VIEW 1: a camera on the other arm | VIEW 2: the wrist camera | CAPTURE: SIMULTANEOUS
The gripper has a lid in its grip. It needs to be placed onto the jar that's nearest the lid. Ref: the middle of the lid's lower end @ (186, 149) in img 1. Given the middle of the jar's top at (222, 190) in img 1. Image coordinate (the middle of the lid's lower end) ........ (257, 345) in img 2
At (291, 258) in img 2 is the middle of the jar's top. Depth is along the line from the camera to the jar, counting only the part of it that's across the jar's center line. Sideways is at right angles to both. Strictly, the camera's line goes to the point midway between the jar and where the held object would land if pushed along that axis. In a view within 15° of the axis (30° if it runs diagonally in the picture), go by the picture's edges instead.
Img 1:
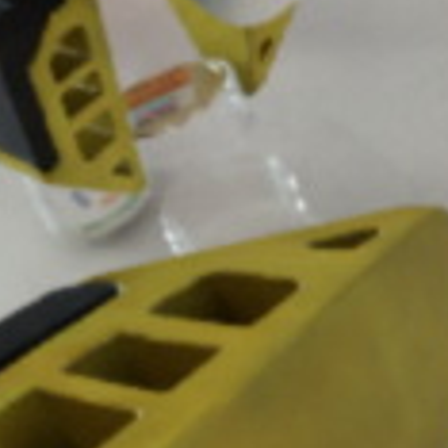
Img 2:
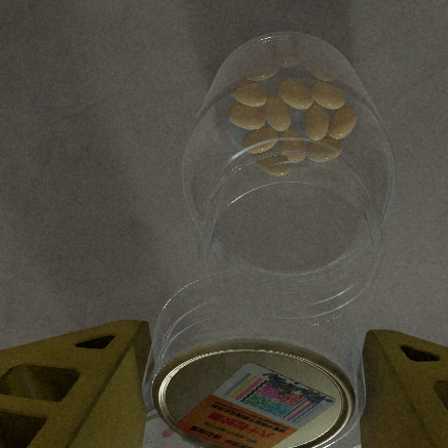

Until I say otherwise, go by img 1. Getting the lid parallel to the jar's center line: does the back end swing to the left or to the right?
Right
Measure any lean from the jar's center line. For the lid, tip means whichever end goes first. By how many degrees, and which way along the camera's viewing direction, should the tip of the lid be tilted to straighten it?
4.8° away from the camera
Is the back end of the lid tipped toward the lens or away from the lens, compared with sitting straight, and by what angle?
Away from the lens, 4.8°
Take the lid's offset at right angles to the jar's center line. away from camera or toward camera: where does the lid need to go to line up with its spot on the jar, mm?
toward camera, 18.1 mm
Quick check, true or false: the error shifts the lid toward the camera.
False
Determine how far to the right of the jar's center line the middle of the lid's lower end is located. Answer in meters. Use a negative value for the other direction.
-0.0042
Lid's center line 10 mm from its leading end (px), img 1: (170, 114)
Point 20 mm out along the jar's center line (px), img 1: (193, 121)
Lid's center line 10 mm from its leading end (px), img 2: (254, 386)
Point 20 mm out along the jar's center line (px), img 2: (292, 333)
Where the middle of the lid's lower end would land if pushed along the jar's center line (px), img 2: (258, 332)
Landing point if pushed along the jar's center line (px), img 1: (192, 161)
